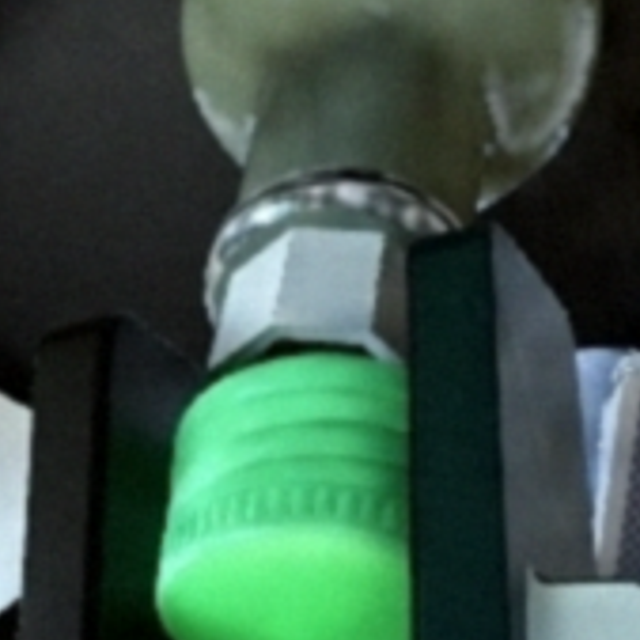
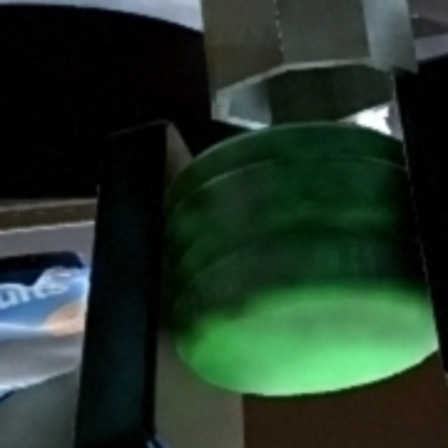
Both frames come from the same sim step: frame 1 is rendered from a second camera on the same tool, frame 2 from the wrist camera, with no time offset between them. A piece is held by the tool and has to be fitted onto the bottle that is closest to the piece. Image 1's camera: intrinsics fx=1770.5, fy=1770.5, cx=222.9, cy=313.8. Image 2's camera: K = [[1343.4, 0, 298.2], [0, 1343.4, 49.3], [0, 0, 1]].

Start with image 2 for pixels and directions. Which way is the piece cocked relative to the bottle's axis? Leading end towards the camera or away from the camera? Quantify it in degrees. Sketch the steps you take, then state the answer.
If it were straight, the piece would be seen about 75° from end-on
It's seen about 63° from end-on
Its rear end leans 75 - 63 = 12° towards the camera, so its leading end points away from the camera
So: Away, 12°
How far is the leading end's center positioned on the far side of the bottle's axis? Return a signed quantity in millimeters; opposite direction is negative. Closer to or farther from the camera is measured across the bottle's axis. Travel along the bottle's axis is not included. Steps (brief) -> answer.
Image 2: leading end at (295, 180), bottle at (314, 96)
Image 1: leading end at (340, 443), bottle at (319, 417)
Let g be the gap along the axis, d the offset away from image 2's camera, and s the offset to the right in image 2
s ≈ -3.0 mm
In image 2 it looks 7.8 mm out along the axis: 0.95 g + 0.32 d = 7.8
In image 1 it looks 1.8 mm out along the axis: 0.66 g - 0.73 d + 0.21 s = 1.8
Solving: g = 7.2 mm, d = 3.1 mm
So: 3.1
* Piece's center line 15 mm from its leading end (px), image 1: (324, 606)
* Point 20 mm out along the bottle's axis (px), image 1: (289, 589)
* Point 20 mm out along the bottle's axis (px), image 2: (343, 303)
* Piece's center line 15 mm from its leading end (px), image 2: (314, 327)
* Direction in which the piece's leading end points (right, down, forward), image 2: [-0.12, -0.83, 0.54]
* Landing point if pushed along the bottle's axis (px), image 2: (286, 110)
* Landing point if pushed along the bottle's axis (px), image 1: (349, 387)
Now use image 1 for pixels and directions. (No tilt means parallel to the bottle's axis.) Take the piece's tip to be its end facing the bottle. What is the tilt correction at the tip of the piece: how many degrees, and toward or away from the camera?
12° away from the camera
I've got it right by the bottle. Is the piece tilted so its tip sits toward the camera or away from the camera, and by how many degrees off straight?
Tip toward the camera, 12°
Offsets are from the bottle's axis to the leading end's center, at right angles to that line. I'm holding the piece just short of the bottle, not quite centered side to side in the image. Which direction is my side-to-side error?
Rightward.
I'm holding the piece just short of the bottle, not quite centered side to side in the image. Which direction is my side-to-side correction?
Leftward.
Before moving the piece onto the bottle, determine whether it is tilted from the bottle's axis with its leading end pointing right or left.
Left
